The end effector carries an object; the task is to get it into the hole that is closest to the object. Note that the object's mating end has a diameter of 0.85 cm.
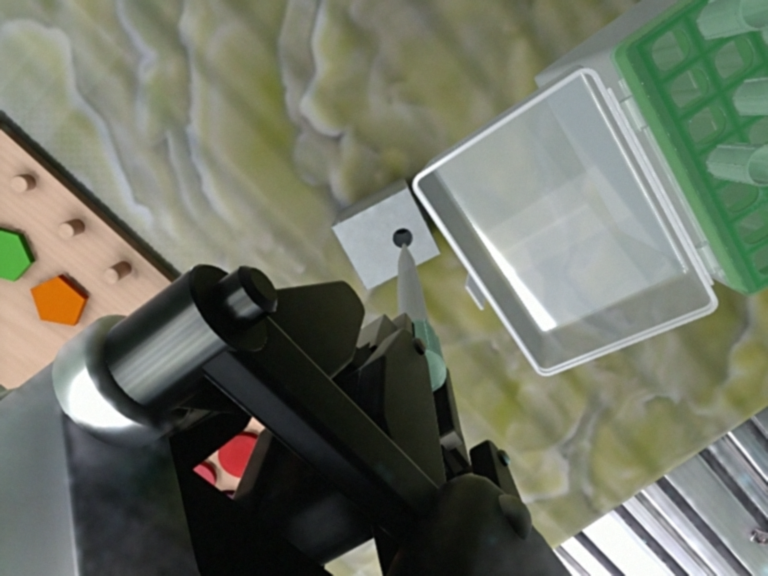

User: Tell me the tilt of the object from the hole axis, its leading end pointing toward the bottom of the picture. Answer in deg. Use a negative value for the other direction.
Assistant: -1
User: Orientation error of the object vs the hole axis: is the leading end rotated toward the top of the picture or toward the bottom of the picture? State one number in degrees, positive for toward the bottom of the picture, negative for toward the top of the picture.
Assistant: -1
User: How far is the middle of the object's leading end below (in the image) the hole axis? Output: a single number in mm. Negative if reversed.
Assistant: 2.7
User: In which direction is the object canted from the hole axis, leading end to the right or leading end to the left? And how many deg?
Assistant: right, 1°
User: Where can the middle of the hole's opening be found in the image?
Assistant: (402,238)
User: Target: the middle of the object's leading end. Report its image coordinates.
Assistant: (404,245)
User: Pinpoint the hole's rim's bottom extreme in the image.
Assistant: (402,248)
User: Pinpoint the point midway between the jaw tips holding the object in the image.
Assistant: (405,357)
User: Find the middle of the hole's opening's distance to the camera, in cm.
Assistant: 29.5 cm
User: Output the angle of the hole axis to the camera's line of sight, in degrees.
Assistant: 13°
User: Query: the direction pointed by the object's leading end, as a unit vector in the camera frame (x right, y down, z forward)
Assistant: [0.01, -0.32, 0.95]
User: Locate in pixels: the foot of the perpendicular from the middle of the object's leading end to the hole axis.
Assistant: (403,240)
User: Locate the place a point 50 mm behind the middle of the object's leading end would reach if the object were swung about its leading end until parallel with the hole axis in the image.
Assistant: (408,269)
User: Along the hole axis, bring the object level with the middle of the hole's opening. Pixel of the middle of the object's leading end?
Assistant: (403,242)
